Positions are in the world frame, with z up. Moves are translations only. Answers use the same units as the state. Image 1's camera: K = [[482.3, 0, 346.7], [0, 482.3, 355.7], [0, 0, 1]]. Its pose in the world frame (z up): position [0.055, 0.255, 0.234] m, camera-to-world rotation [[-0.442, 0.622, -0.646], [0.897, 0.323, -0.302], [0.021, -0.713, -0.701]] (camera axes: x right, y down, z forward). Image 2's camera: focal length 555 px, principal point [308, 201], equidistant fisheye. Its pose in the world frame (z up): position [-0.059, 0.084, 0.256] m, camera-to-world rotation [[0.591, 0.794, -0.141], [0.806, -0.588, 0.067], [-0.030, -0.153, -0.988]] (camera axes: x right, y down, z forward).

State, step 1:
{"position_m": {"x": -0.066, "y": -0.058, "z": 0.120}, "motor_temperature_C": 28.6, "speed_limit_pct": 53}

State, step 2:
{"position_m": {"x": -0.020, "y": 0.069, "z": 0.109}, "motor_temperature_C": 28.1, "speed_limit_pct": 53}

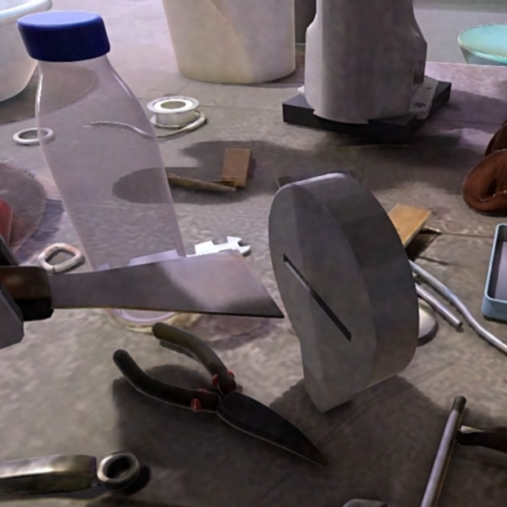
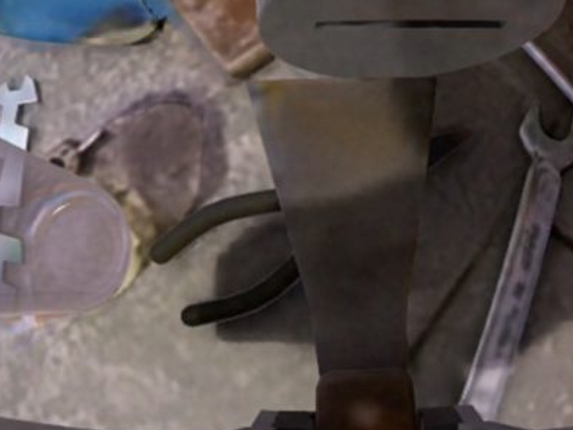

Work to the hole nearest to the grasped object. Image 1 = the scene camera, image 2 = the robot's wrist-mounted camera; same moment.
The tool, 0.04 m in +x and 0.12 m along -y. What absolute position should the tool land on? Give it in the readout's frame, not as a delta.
{"x": 0.020, "y": -0.051, "z": 0.109}
